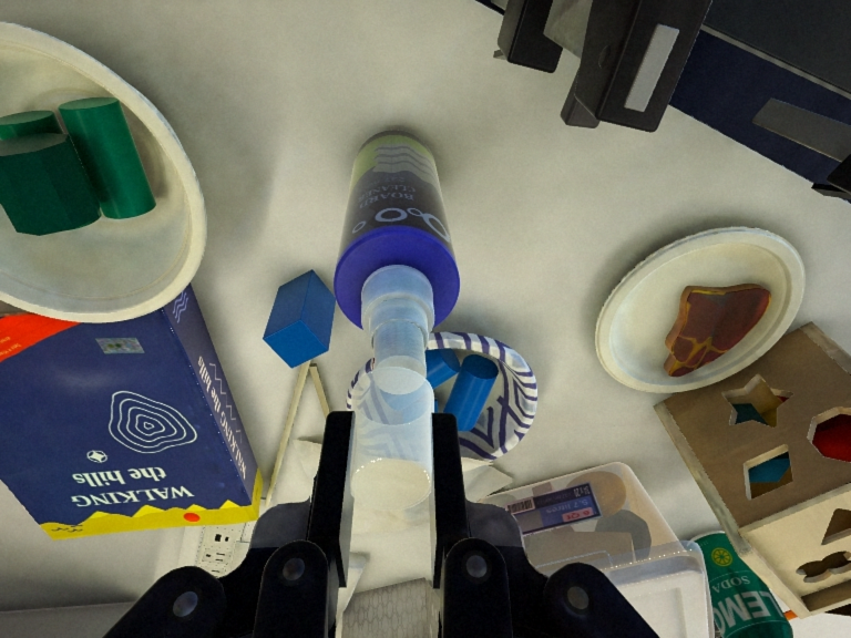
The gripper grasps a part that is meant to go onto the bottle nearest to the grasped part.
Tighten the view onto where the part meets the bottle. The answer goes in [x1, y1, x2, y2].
[280, 330, 520, 570]
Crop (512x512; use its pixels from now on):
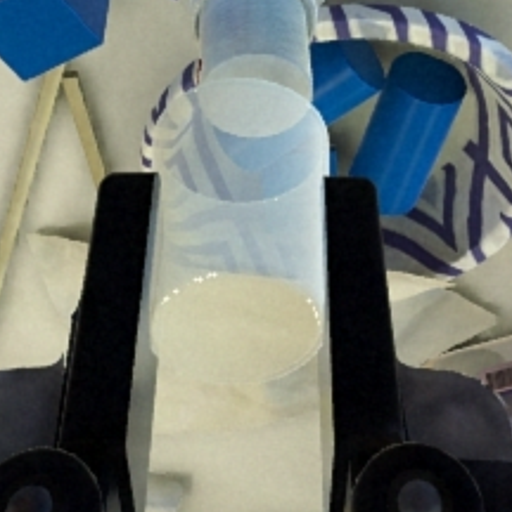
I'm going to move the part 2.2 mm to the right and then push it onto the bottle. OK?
Yes. It's already straight, so go ahead.
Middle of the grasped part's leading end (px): (241, 144)
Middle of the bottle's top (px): (255, 98)
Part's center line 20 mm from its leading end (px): (238, 255)
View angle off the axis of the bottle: 42.6 degrees
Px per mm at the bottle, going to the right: 6.7
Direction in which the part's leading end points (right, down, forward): [-0.04, -0.57, 0.82]
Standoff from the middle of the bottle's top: 11.1 mm
